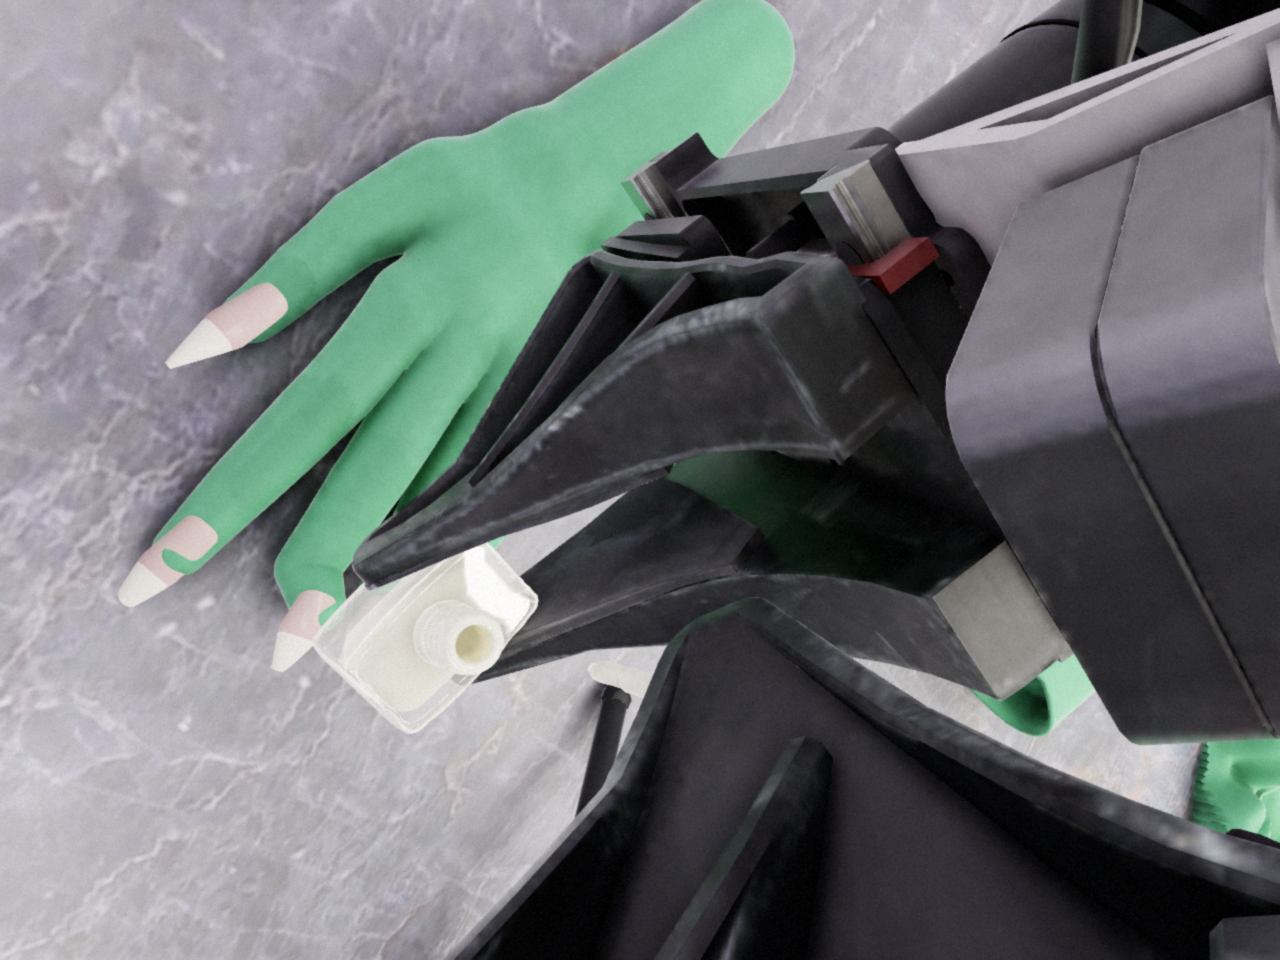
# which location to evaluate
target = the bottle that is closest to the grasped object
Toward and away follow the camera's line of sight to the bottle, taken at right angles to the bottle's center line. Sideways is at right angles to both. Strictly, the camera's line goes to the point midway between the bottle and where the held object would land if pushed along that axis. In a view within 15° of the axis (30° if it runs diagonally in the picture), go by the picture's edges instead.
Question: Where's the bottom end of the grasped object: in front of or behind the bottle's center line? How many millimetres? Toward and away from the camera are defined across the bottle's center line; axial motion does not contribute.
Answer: 8.7 mm behind
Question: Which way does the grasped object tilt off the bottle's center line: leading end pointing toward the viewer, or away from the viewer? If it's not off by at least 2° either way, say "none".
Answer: none
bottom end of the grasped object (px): (594, 668)
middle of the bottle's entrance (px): (475, 644)
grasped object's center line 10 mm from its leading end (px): (628, 679)
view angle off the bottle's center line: 24°
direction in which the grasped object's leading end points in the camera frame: [-0.53, -0.02, 0.85]
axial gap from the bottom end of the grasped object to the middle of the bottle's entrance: 26.8 mm
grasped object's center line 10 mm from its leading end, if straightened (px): (627, 678)
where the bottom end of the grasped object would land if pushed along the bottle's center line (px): (522, 645)
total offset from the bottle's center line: 9.0 mm
